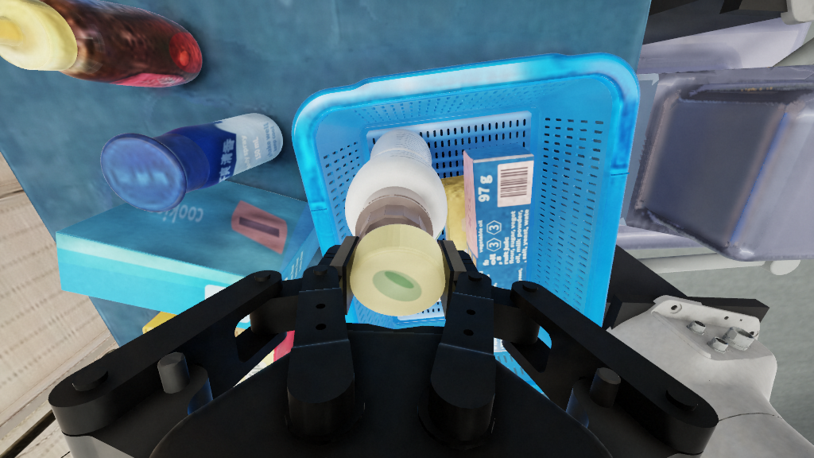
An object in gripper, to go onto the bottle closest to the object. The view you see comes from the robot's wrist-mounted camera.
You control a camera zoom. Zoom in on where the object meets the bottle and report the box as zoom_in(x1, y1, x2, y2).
zoom_in(300, 160, 460, 320)
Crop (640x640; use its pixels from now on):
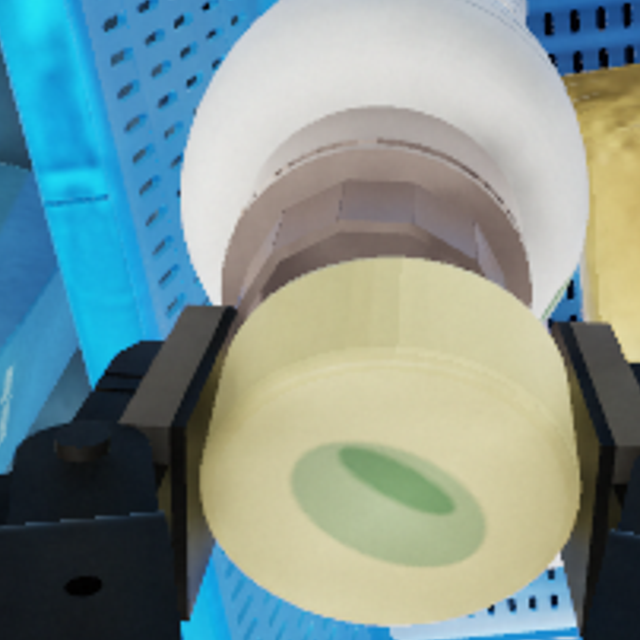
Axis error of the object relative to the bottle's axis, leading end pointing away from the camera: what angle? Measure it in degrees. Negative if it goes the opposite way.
-11
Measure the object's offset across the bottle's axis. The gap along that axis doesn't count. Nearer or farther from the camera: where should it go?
nearer
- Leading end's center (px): [394, 394]
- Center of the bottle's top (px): [372, 349]
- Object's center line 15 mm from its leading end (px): [390, 486]
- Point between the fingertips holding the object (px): [394, 402]
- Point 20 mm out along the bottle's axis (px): [364, 434]
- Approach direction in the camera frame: [0.00, -0.41, 0.91]
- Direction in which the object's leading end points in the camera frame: [0.01, -0.58, 0.82]
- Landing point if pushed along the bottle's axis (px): [396, 358]
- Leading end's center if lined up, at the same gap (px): [368, 385]
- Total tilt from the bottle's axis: 11°
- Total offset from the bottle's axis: 3 mm
